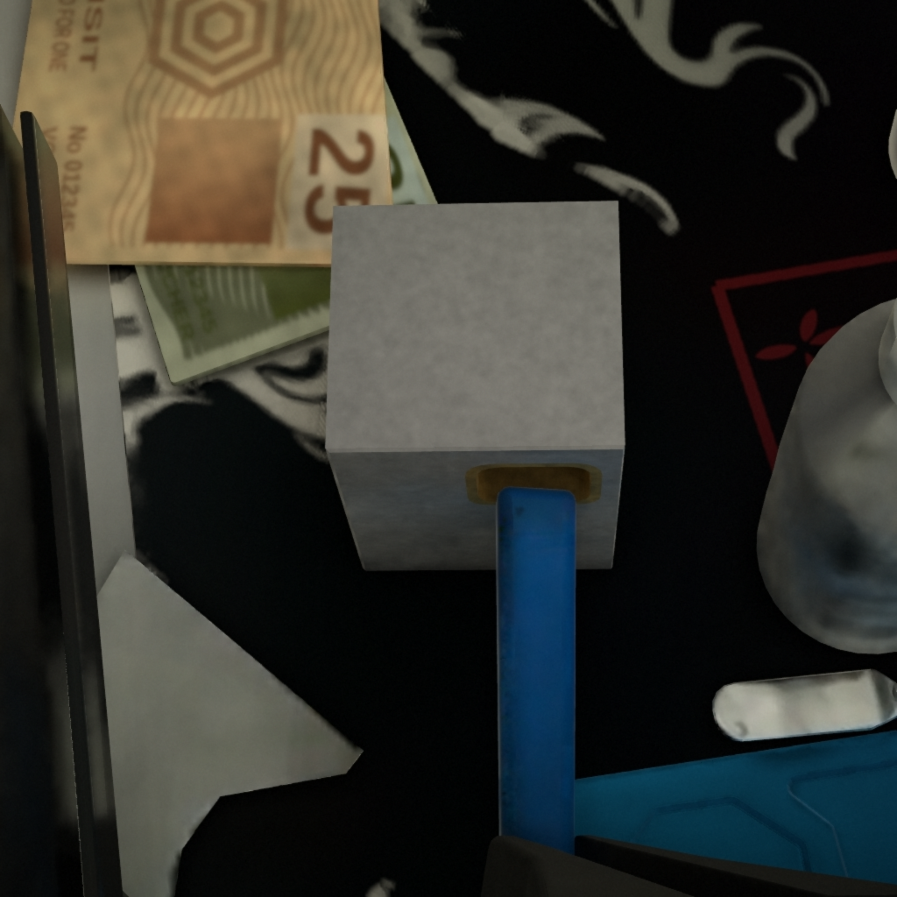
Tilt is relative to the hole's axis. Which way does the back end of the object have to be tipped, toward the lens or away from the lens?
Toward the lens
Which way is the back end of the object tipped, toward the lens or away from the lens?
Away from the lens
